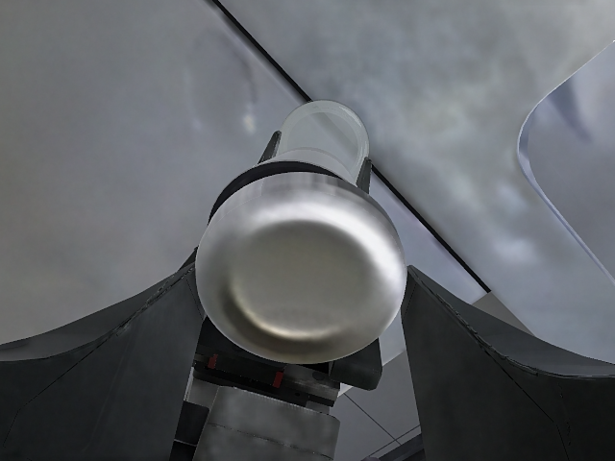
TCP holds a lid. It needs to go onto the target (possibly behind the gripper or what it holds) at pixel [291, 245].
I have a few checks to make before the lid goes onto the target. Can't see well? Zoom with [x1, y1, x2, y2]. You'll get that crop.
[170, 90, 520, 440]
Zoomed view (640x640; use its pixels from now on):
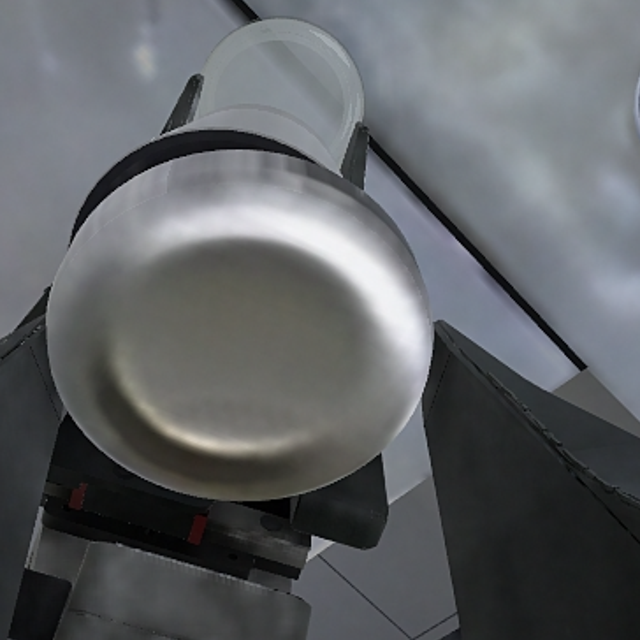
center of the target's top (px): x=221, y=283
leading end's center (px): x=240, y=321
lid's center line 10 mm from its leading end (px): x=238, y=354
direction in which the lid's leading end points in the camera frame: [0.02, -0.47, 0.88]
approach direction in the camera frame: [0.10, -0.37, 0.92]
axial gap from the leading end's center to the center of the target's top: 16.1 mm
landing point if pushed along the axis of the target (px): x=249, y=284
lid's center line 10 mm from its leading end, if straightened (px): x=234, y=348

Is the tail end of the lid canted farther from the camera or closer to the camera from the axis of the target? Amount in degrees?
farther, 5.0°

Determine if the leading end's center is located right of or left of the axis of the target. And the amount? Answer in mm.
right, 5.4 mm

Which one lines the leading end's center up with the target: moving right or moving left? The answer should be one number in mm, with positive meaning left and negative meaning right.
5.4

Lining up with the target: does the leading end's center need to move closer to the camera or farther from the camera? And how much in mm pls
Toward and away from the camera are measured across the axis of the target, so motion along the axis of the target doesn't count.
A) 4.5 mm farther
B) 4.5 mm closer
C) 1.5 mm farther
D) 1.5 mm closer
C
